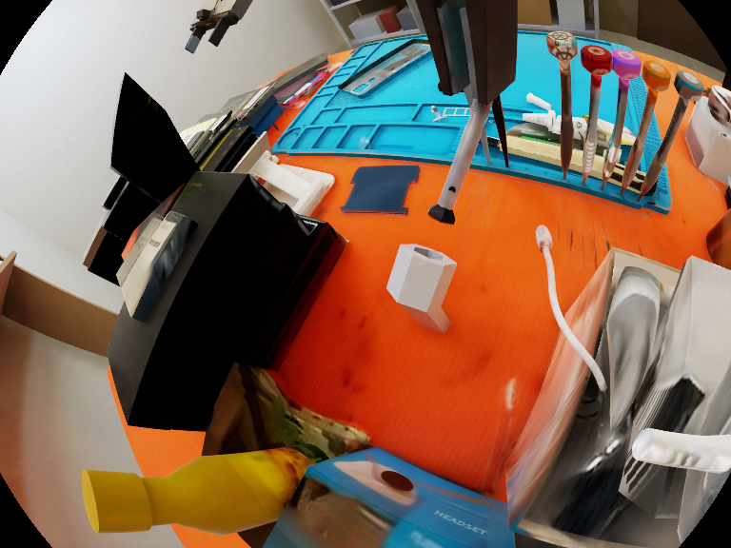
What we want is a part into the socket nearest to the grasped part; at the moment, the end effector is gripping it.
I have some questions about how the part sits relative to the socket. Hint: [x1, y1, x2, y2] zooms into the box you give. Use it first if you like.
[340, 100, 530, 290]
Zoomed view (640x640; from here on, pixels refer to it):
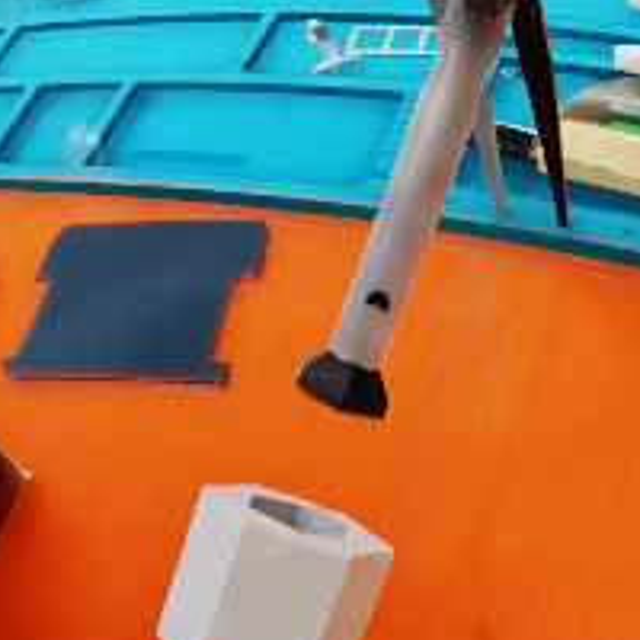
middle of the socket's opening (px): (300, 517)
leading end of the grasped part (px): (337, 401)
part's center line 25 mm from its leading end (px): (398, 242)
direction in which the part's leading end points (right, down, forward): [-0.27, 0.84, 0.47]
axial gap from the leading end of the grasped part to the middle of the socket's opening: 18.2 mm
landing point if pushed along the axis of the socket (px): (299, 516)
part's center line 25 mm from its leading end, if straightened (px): (388, 238)

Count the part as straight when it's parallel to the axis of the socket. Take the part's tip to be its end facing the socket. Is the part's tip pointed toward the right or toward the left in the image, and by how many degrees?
Toward the left, 3°

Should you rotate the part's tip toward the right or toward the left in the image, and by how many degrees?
Toward the right, 3°

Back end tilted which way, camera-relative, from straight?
Toward the camera.

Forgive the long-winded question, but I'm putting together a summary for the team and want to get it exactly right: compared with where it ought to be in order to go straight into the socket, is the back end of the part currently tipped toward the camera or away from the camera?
Toward

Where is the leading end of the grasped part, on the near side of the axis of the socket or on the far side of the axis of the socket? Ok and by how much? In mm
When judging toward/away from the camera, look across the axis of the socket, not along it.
Hard to tell from this view: somewhere between 4.0 mm to the near side and 6.0 mm to the far side. I'd look again from closer, or from another side.
